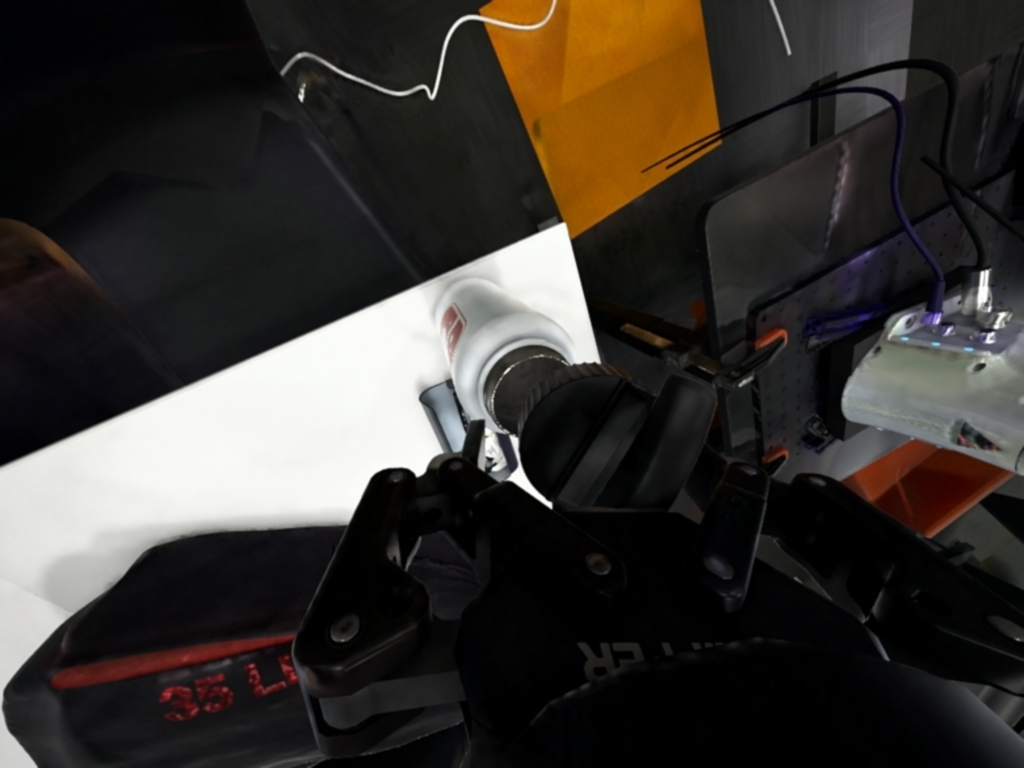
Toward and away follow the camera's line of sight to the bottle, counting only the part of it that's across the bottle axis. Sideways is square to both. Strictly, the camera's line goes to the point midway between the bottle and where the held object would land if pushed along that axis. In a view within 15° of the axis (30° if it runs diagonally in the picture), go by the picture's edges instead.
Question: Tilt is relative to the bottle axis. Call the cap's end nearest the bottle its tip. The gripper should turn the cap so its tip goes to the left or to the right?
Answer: So the tip goes to the left.
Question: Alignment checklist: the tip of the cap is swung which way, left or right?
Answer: right
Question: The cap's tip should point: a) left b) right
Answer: a
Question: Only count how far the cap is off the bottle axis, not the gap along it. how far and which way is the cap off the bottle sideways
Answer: 11.4 mm right
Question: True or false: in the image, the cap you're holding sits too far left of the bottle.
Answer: False
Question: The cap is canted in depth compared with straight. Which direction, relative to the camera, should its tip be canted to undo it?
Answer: Toward the camera
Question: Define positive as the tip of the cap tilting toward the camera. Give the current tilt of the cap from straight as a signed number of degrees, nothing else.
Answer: -14
